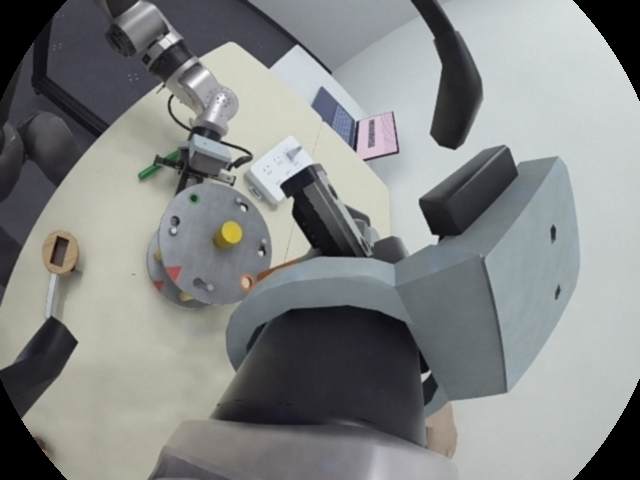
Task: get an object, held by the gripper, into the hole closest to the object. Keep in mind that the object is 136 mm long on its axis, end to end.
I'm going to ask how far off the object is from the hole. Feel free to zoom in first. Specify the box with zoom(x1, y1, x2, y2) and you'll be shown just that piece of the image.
zoom(220, 240, 320, 340)
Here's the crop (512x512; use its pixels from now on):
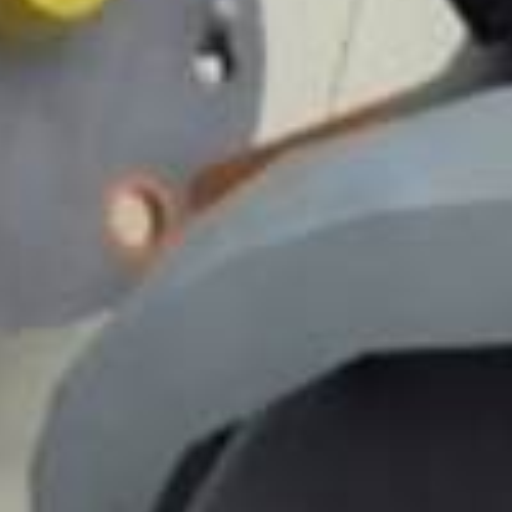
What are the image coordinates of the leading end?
[204, 198]
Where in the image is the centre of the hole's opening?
[138, 216]
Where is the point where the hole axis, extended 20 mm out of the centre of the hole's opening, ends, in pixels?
[187, 202]
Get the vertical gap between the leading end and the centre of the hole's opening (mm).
19.6 mm
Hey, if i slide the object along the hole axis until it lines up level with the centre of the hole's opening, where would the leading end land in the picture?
[155, 212]
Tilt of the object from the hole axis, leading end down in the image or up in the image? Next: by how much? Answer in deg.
Down, 1 degree
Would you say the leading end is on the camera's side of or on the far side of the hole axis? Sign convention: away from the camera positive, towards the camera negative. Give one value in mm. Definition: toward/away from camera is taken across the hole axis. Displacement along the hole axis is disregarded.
4.4
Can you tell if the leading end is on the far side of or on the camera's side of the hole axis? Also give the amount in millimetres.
Far side, 4.4 mm
